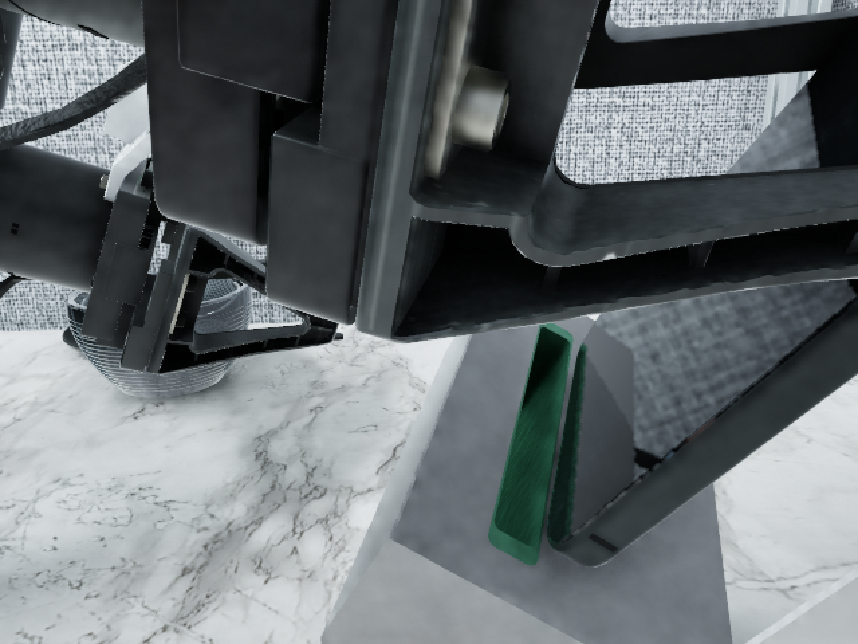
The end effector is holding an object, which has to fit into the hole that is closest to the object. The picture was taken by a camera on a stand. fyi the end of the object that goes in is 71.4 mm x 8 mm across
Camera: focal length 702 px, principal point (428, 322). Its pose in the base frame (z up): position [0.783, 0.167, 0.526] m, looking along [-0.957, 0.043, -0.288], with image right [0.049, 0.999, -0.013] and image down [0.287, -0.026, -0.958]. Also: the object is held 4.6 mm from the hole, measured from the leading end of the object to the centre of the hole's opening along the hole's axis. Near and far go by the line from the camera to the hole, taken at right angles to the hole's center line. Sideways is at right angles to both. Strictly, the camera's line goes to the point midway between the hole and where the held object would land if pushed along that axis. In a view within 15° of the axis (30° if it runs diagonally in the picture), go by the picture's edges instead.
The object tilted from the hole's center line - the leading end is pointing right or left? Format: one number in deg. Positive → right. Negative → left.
-4.6
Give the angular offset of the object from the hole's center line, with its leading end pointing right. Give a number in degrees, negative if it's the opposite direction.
-4.6
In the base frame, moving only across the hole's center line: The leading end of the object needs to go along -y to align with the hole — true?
yes
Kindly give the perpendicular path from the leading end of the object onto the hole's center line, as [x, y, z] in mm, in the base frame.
[-8.3, -3.8, 5.2]
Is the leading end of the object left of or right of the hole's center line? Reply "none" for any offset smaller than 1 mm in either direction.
right
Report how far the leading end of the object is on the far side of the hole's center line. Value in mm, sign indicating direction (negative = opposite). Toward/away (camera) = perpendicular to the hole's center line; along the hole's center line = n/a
-5.2
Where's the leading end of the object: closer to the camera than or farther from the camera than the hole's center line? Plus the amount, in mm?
closer, 5.2 mm
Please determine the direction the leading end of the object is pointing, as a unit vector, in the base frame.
[-0.41, -0.44, -0.80]
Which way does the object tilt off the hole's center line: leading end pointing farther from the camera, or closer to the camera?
farther
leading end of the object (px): (575, 440)
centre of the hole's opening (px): (539, 416)
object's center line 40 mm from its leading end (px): (705, 315)
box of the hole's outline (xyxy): [492, 325, 571, 550]
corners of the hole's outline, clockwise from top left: (541, 325), (571, 341), (537, 550), (492, 526)
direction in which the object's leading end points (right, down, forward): [-0.45, 0.66, 0.61]
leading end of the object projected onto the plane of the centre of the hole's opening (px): (564, 454)
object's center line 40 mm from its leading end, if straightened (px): (692, 301)
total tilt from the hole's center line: 5.2 deg
